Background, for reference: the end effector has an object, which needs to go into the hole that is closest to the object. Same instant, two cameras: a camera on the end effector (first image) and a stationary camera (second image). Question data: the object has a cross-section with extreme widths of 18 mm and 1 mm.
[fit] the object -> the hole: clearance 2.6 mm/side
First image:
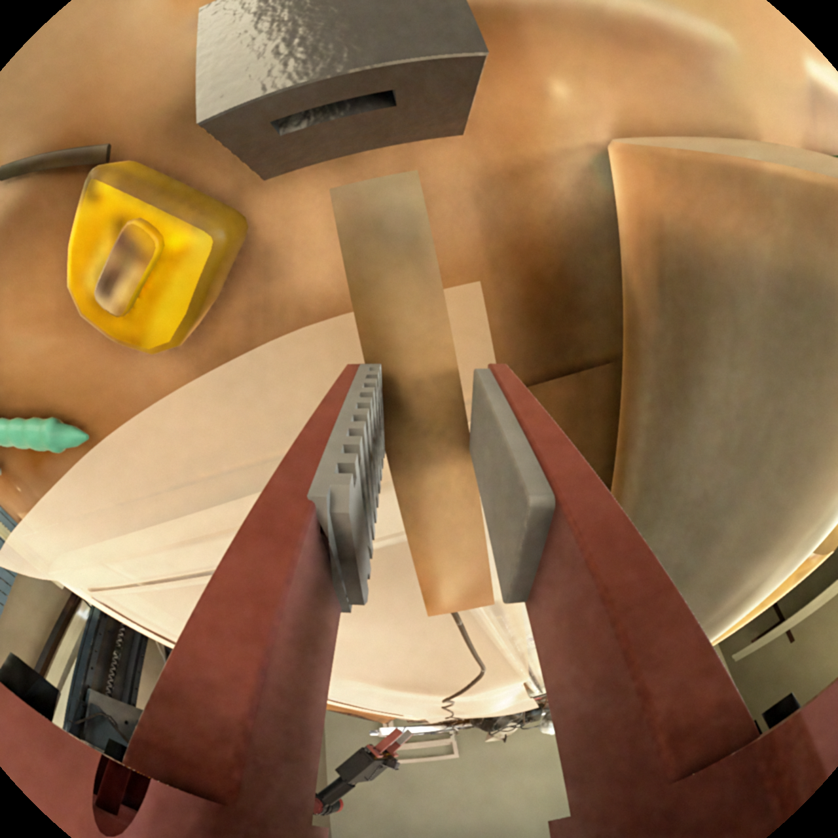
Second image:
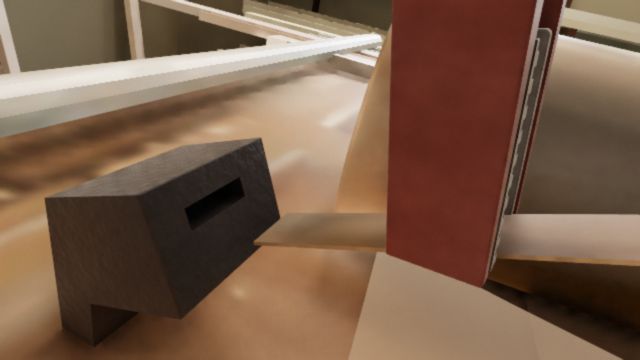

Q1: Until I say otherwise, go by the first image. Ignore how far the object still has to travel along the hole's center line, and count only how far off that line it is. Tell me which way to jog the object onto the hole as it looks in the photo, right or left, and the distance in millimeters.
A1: Left, 4.7 millimeters
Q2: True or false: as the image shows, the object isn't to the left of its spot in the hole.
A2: True
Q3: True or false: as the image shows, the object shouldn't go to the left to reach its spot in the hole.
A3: False
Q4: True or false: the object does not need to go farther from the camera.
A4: True
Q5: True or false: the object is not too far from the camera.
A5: False
